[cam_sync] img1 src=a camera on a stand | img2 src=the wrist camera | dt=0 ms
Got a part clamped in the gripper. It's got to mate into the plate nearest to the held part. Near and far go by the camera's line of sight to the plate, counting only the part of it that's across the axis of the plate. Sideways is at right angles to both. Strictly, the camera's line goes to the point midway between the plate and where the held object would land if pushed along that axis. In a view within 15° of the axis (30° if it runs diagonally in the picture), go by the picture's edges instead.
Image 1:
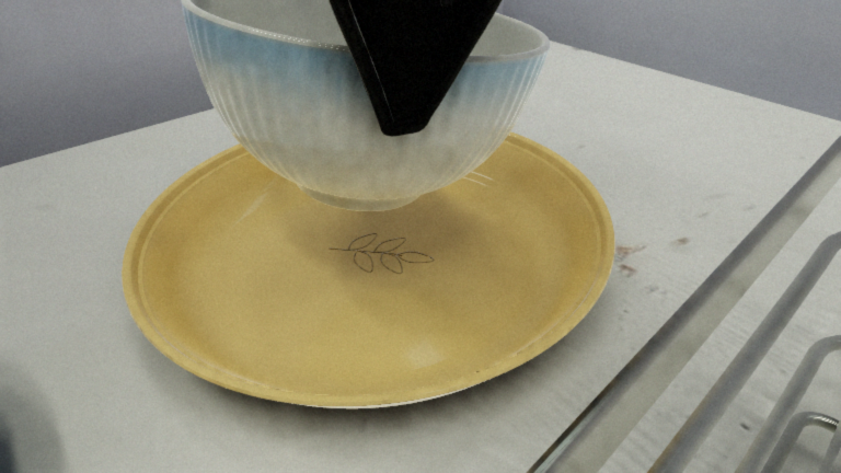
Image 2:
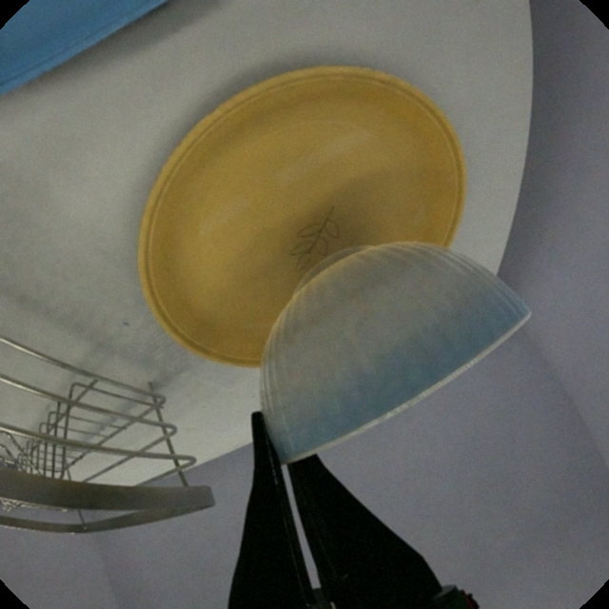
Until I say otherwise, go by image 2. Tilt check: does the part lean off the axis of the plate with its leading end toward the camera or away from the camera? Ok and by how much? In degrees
toward, 10°
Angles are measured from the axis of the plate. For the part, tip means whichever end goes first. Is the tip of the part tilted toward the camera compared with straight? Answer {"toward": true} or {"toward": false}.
{"toward": true}
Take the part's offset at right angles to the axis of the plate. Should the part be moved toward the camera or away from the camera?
away from the camera
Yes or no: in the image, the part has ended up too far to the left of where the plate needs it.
Yes
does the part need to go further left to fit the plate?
no
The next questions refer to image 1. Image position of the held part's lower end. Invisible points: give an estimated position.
[359, 182]
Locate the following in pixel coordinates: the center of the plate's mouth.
[372, 210]
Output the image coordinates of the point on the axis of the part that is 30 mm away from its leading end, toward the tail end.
[365, 107]
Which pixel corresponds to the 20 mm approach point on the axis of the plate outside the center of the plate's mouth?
[368, 168]
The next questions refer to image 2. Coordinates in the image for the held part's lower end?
[338, 281]
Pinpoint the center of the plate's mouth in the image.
[333, 262]
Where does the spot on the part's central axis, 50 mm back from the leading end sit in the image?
[394, 372]
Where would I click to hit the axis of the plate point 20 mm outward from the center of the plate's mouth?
[351, 287]
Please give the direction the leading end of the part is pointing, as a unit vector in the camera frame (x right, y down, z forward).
[-0.42, -0.79, 0.44]
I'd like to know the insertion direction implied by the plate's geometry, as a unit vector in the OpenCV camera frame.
[-0.38, -0.71, 0.60]
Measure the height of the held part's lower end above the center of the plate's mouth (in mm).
18.2 mm
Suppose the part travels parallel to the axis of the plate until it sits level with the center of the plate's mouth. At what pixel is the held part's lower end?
[322, 257]
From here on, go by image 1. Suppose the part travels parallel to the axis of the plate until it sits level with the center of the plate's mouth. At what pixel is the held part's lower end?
[363, 221]
